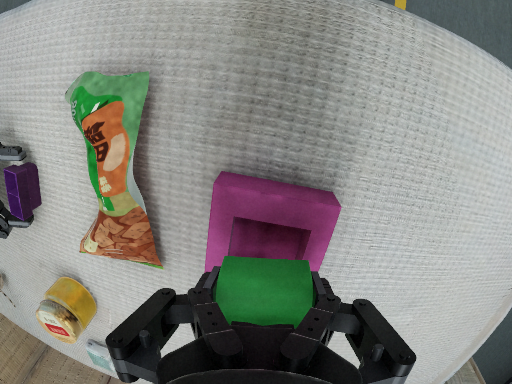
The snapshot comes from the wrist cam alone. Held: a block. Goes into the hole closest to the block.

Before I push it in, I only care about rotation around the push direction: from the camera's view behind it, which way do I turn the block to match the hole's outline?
Clockwise
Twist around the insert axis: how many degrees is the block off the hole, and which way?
8°, counterclockwise
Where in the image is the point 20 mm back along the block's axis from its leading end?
(263, 307)
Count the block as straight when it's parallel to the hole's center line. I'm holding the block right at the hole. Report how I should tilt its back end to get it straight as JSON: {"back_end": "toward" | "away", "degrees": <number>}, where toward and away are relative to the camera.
{"back_end": "away", "degrees": 2}
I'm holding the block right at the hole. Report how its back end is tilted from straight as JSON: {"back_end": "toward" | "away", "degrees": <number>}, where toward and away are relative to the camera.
{"back_end": "toward", "degrees": 2}
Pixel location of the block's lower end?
(264, 290)
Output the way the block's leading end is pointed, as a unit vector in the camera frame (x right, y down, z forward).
[0.06, -0.33, 0.94]
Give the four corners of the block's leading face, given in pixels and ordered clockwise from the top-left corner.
(224, 255), (308, 260), (298, 317), (226, 313)
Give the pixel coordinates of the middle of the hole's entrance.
(265, 255)
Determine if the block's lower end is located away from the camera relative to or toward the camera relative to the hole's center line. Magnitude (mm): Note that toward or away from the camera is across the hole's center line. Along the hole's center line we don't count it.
13.8 mm away
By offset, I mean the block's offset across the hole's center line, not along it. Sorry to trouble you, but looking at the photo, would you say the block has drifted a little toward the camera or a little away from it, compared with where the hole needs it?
away
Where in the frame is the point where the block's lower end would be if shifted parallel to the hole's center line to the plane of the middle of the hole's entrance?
(265, 268)
